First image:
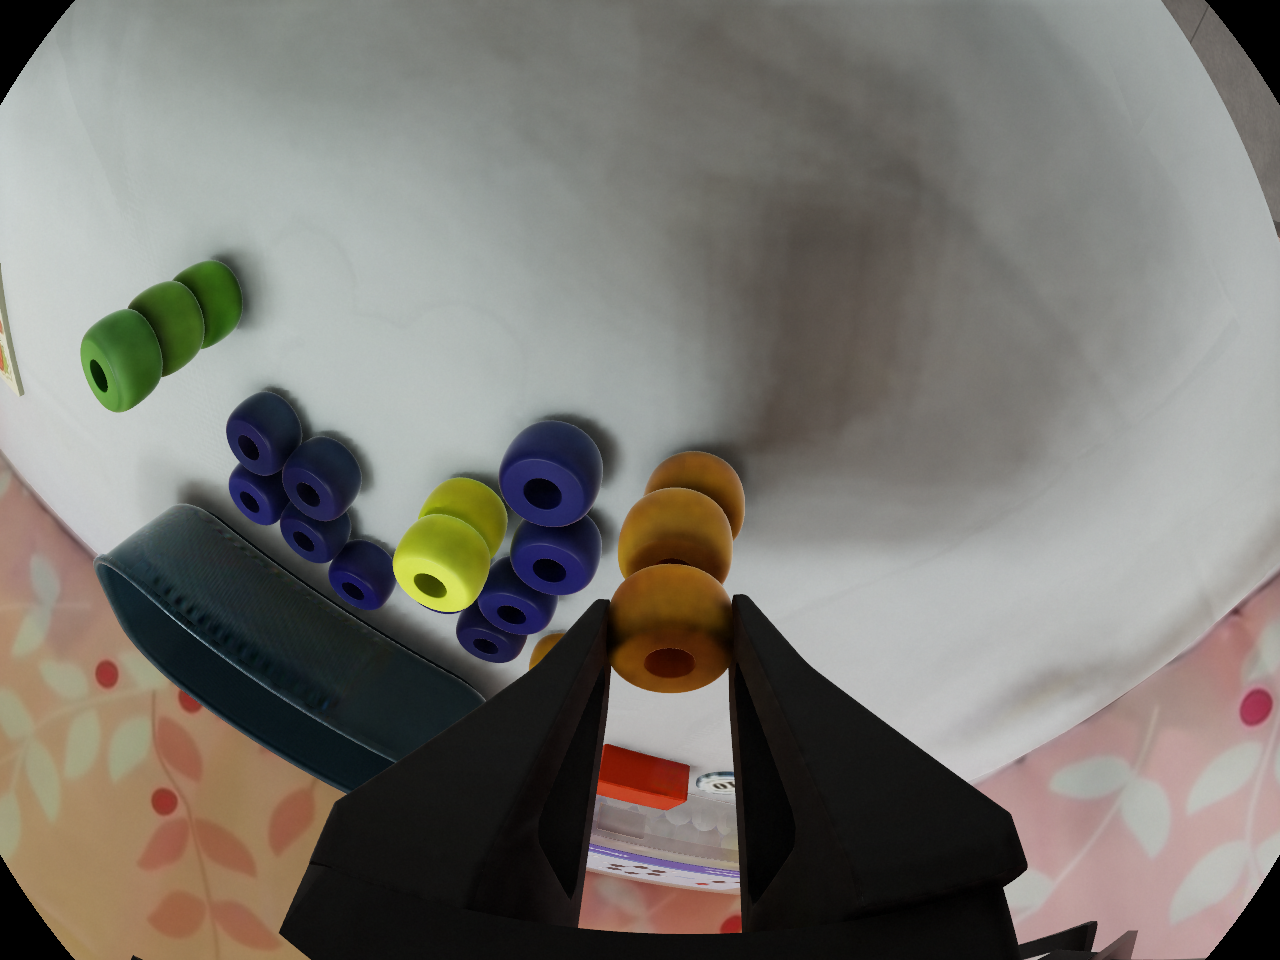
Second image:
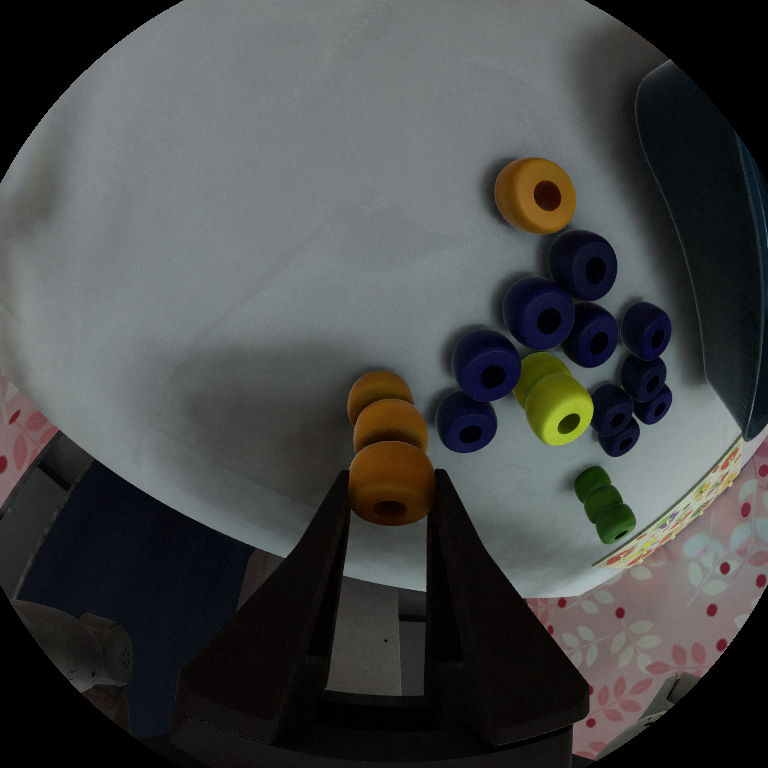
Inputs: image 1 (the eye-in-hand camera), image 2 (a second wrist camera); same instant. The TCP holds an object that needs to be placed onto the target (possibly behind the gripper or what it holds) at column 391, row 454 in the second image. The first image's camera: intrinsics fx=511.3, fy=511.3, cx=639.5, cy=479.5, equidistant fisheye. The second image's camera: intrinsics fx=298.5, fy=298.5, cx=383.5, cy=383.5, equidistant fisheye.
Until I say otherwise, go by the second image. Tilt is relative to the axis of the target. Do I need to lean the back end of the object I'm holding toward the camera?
Yes.
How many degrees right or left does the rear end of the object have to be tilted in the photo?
4° right.
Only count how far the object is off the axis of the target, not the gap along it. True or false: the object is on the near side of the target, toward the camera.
True
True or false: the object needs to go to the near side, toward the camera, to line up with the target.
False
